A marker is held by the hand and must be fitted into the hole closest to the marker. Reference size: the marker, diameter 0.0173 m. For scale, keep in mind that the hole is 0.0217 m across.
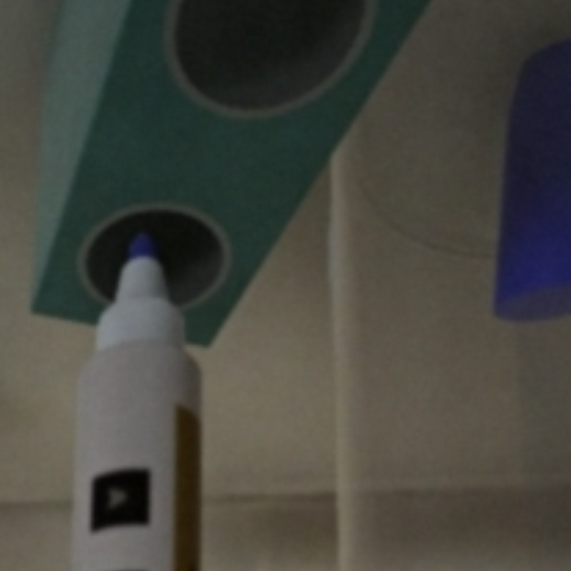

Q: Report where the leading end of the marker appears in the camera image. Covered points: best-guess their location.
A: (143, 236)
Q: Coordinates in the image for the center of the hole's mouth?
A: (153, 264)
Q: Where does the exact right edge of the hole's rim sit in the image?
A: (223, 262)
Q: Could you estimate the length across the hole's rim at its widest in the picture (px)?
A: 137 px
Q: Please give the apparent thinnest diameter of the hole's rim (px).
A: 100 px
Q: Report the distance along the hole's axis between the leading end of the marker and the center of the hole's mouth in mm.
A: 5.6 mm
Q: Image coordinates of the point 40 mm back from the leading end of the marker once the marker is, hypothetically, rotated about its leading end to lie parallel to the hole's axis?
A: (135, 488)
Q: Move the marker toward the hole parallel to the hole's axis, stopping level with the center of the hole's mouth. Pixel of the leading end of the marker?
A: (144, 203)
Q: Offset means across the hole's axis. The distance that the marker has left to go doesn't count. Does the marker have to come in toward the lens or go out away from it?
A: out
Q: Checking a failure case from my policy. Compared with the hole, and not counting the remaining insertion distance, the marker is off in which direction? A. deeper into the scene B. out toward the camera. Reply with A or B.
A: B
